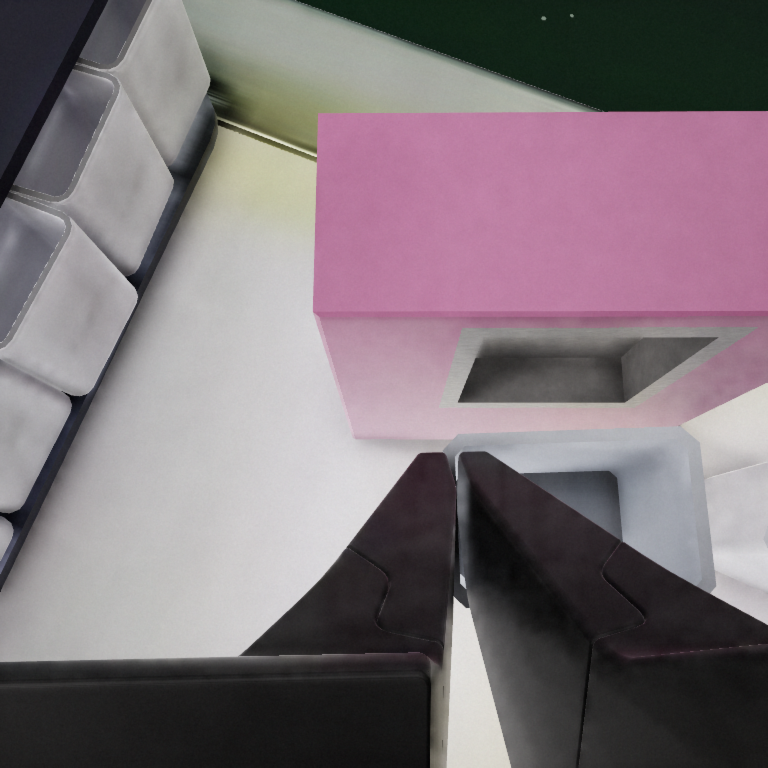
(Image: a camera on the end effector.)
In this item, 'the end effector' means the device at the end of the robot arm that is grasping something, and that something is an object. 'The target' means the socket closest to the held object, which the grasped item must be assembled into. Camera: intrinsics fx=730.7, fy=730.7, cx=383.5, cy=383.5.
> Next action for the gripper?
Turn the object 5° clockwise, as seen from its tail end. Move the object 4.0 mm right and 8.9 mm away from the camera. Then slide it straight in.
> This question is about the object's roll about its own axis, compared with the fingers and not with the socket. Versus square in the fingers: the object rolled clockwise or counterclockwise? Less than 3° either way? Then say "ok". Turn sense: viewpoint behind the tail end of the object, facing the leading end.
counterclockwise
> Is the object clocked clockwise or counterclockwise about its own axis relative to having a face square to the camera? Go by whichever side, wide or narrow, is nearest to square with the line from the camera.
clockwise
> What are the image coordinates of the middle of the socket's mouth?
(565, 375)
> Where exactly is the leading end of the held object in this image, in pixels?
(547, 450)
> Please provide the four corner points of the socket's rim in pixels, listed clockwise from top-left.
(483, 337), (718, 337), (624, 402), (457, 402)
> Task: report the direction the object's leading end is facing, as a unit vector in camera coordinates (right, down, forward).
[-0.02, -0.98, 0.22]
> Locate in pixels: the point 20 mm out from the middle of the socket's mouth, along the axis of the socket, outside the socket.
(572, 480)
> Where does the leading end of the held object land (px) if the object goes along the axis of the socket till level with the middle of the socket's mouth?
(542, 364)
